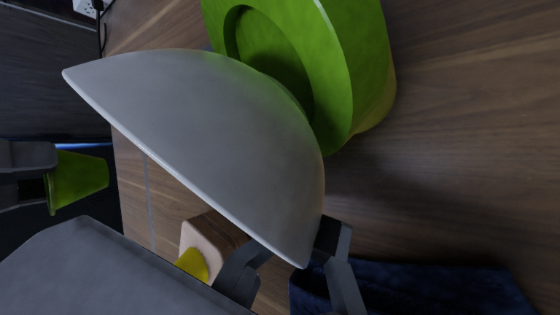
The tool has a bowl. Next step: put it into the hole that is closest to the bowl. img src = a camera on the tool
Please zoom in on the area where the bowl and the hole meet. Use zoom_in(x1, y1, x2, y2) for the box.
zoom_in(130, 0, 440, 310)
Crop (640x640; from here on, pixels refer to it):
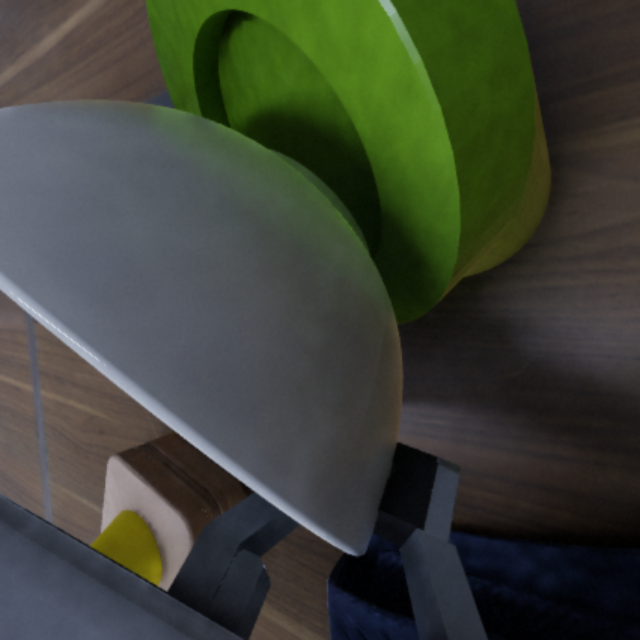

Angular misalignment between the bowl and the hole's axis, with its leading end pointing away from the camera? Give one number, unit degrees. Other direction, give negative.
3

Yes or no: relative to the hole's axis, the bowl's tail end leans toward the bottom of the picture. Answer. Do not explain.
Yes

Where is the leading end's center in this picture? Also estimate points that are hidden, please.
(297, 227)

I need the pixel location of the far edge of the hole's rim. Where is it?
(246, 204)

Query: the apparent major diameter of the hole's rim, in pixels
298 px

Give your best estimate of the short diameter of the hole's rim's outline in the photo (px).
135 px

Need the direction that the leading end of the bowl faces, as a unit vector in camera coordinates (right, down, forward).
[0.61, -0.73, 0.30]

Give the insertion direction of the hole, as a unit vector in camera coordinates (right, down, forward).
[0.71, -0.63, 0.30]

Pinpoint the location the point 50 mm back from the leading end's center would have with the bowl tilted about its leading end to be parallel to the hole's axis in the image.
(174, 322)

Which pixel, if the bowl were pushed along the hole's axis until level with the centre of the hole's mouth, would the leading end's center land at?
(307, 220)

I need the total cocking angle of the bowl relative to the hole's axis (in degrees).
8°
